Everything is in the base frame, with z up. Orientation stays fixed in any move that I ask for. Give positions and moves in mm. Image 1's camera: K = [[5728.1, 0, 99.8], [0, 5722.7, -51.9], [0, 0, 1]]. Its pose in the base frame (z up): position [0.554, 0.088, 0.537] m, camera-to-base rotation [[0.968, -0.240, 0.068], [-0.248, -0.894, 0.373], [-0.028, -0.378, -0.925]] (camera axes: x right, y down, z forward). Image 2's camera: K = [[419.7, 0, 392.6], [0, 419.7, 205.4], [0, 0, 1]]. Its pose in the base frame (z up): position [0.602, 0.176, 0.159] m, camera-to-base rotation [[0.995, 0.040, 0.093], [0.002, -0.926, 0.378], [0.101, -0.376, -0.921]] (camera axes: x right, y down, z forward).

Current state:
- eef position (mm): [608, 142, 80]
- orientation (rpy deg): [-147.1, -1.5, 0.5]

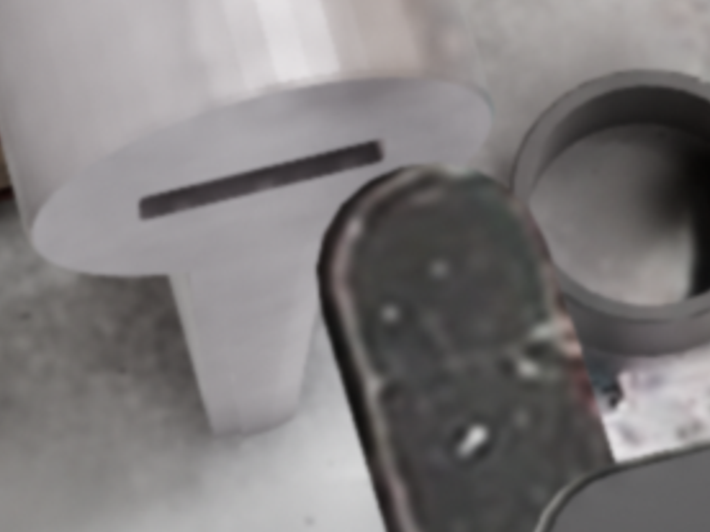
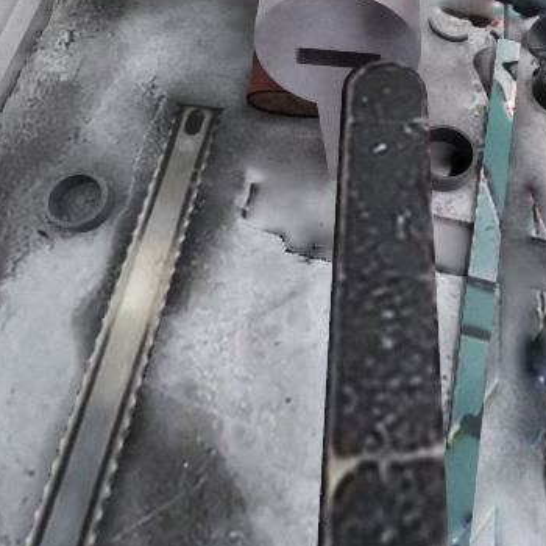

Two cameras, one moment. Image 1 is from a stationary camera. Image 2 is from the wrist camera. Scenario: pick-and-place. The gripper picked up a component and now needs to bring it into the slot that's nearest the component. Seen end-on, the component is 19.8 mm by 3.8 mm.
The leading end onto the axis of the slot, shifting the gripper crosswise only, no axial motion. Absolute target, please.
[597, 142, 76]
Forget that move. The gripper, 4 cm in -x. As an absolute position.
[568, 142, 80]
